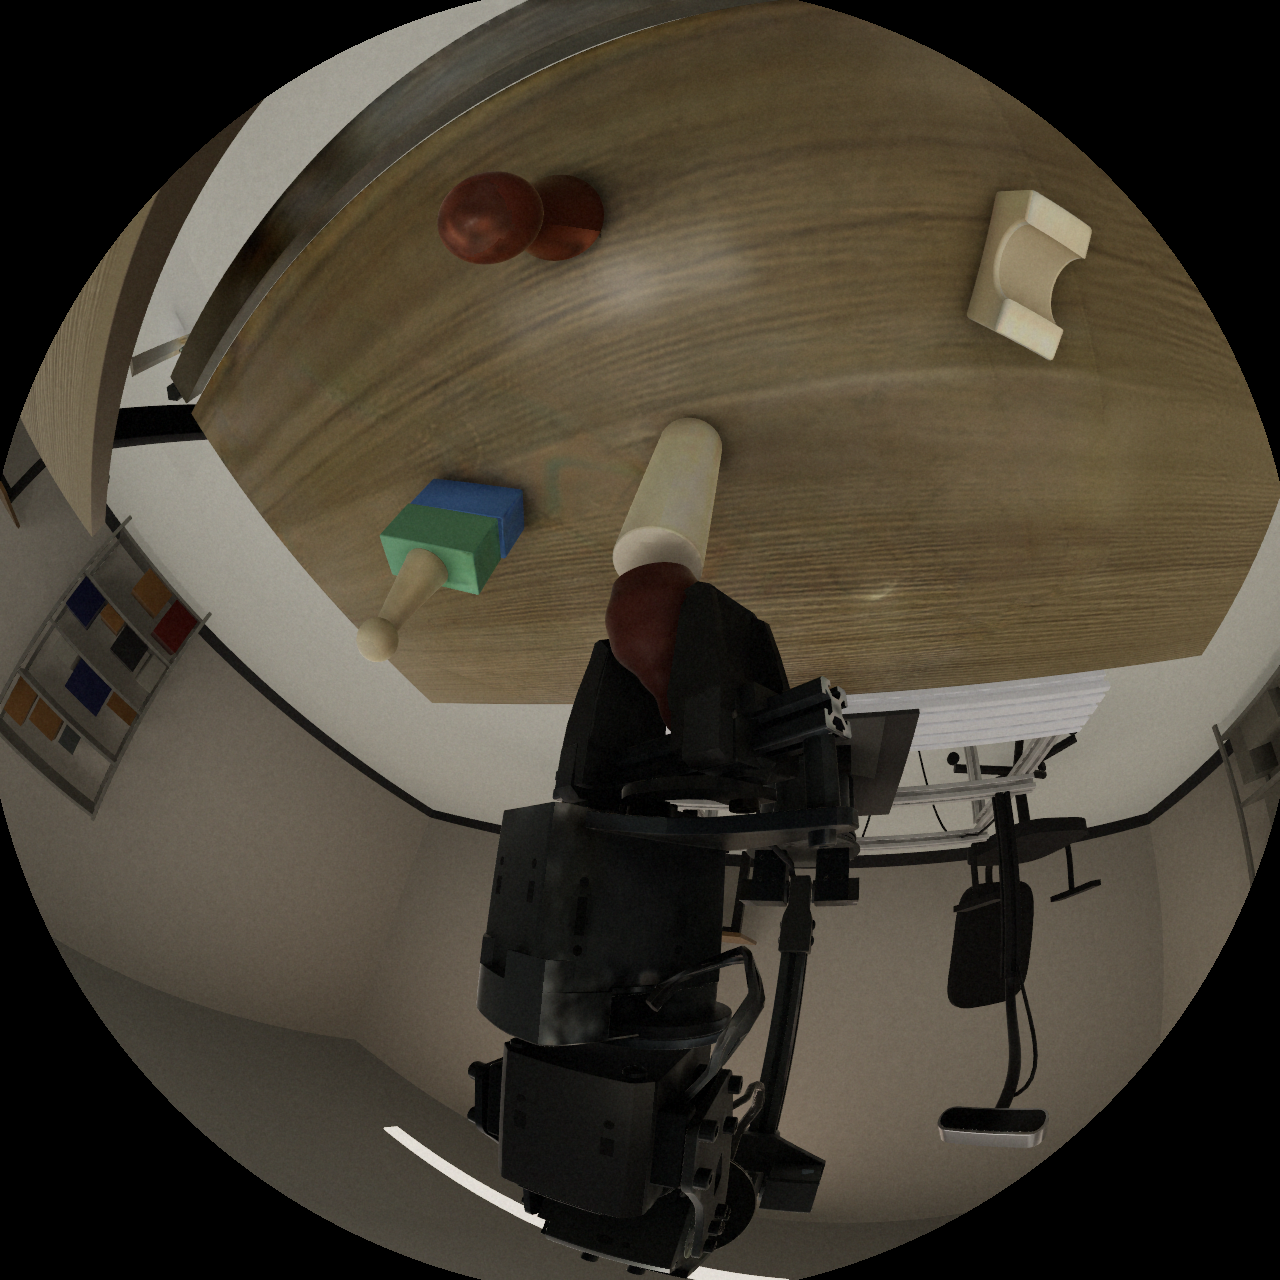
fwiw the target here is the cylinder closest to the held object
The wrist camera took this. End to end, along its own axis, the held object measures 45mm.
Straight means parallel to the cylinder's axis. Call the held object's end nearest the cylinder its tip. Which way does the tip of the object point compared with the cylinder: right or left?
Left
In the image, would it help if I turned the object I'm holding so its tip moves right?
Yes
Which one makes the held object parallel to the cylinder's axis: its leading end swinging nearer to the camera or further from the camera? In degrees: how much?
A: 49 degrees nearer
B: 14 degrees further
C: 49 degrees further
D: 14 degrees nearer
B
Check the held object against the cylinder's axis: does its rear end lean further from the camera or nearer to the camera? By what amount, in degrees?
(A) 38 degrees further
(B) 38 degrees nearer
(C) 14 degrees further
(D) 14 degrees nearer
C
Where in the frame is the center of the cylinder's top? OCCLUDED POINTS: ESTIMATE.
(656, 565)
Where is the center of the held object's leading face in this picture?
(652, 584)
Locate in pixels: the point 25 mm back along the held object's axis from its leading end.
(668, 660)
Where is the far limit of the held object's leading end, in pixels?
(643, 604)
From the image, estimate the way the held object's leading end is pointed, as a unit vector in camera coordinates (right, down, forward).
[-0.16, -0.91, 0.37]
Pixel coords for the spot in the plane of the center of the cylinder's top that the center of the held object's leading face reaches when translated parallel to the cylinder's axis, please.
(657, 566)
